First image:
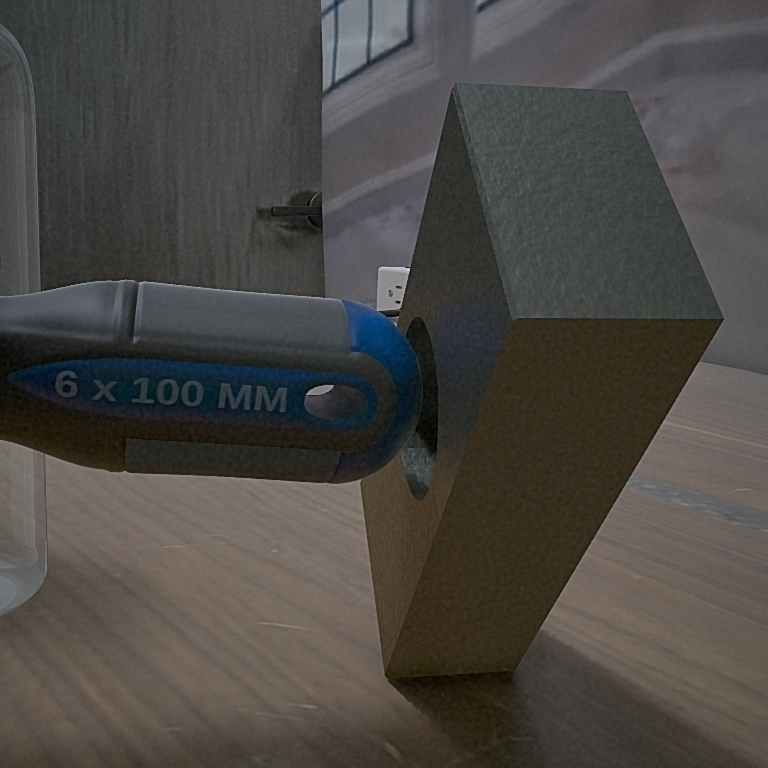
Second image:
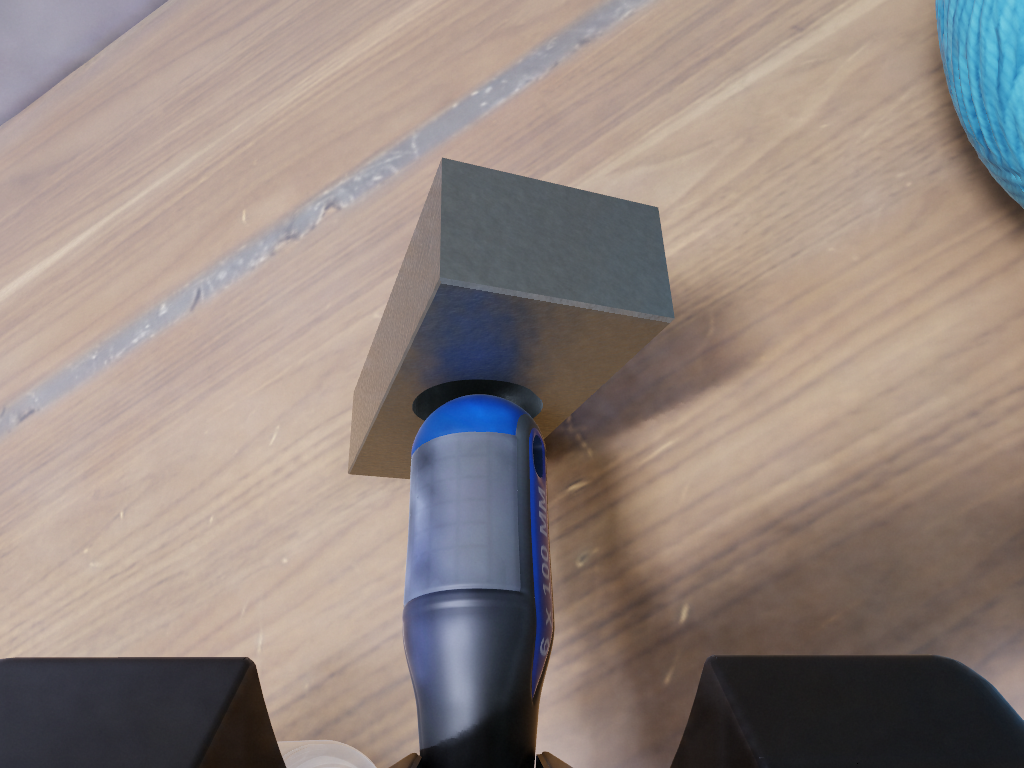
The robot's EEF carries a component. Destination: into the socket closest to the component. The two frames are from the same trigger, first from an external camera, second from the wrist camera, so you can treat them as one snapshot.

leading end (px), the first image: (415, 397)
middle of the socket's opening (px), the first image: (416, 408)
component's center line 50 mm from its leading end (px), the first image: (144, 378)
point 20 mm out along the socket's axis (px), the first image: (312, 409)
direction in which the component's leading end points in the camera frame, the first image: [0.97, 0.07, 0.23]
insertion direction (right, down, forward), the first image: [0.98, -0.01, 0.19]
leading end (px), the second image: (478, 405)
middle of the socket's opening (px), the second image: (477, 407)
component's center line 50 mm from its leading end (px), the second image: (479, 598)
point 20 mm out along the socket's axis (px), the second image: (478, 479)
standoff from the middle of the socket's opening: 0.6 mm
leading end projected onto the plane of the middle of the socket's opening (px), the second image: (478, 403)
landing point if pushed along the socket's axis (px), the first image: (418, 397)

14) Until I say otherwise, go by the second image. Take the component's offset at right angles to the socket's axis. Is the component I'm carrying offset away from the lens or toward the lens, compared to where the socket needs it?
It's offset toward the lens.

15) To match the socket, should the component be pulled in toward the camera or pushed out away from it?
Pushed out

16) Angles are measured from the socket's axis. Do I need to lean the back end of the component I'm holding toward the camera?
No.

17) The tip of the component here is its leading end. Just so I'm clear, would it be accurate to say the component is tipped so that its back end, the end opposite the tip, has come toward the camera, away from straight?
Yes

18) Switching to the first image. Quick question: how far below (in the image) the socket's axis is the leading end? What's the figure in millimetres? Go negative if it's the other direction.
-2.1

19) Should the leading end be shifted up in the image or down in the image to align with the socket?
down
